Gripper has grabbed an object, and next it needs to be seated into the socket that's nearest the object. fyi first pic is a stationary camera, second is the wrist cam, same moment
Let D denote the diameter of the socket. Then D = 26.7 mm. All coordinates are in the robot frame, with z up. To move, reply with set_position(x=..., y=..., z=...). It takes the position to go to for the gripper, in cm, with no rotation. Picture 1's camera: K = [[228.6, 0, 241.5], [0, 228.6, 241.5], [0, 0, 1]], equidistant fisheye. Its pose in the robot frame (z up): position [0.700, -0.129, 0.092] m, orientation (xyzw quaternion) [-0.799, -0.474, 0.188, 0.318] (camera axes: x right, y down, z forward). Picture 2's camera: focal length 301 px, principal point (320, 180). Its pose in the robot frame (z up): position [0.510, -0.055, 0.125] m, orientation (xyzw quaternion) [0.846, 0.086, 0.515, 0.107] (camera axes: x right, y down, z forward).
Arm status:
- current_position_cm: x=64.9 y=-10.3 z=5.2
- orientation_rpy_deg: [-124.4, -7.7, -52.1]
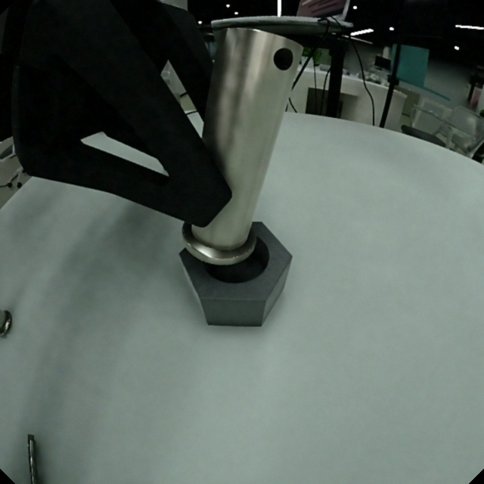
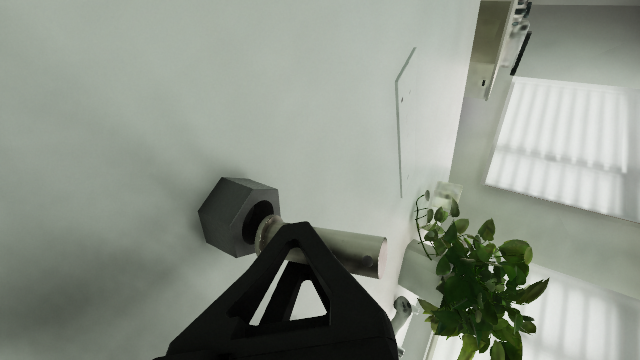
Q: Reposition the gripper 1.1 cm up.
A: set_position(x=64.9, y=-10.3, z=6.3)

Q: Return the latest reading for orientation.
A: [-124.4, -7.7, -52.1]
